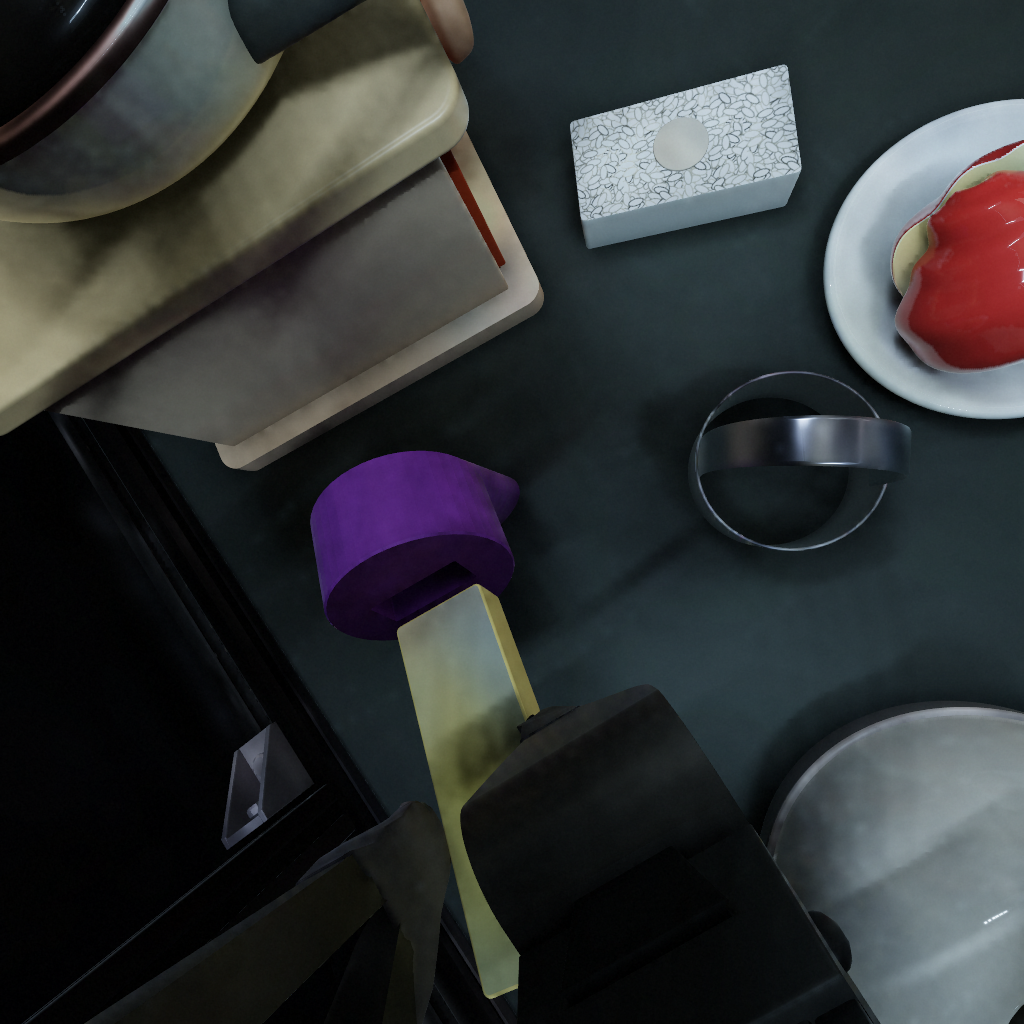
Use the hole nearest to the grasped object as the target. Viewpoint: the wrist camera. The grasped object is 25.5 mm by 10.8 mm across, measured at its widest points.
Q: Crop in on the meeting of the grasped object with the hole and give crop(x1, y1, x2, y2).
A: crop(280, 480, 630, 830)
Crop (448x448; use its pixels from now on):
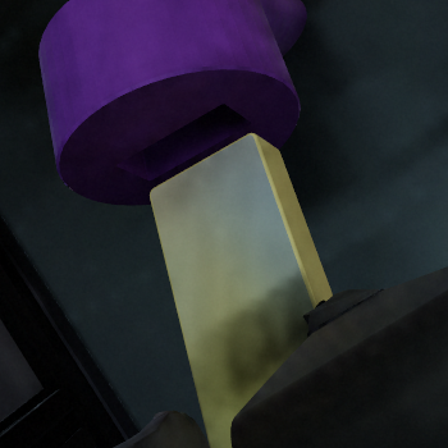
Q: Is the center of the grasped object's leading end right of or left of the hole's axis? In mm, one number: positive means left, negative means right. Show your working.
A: Leading end at [213, 167], hole at [184, 144]
Gap along the axis ≈ 9.1 mm
Pushed straight in, it lands at [202, 130]
Its miss has a component of 20.6 px right
Scale that way ≈ 4.83 px/mm
Offset = 20.6 / 4.83 = 4.3 mm
Answer: -4.3
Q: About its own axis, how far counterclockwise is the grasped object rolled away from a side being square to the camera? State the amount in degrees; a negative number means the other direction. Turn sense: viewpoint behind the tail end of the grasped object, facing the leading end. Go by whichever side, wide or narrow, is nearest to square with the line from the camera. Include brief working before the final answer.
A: Across its leading end, its midline runs from [162, 197] to [266, 137]
Square to the camera, that would run from [151, 188] to [273, 148]
So it's rolled about 24° counterclockwise
Answer: 24
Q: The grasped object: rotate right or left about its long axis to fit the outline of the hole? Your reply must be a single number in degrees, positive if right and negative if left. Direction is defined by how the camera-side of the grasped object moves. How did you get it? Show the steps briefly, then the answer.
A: Across its leading end, its midline runs from [162, 197] to [266, 137]
Matched to the hole, that would run from [162, 197] to [266, 137]
So it's rolled about 0°
Answer: 0
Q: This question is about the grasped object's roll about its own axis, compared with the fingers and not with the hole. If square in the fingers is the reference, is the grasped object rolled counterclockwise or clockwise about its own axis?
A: counterclockwise
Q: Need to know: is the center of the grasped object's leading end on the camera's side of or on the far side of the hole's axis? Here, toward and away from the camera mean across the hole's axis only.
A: camera's side
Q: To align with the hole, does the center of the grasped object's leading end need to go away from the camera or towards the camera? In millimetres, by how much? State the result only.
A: 3.5 mm away
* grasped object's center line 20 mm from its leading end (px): [241, 259]
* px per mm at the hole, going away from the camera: 2.3
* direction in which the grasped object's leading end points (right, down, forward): [-0.33, -0.76, 0.56]
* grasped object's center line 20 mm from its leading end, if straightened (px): [241, 260]
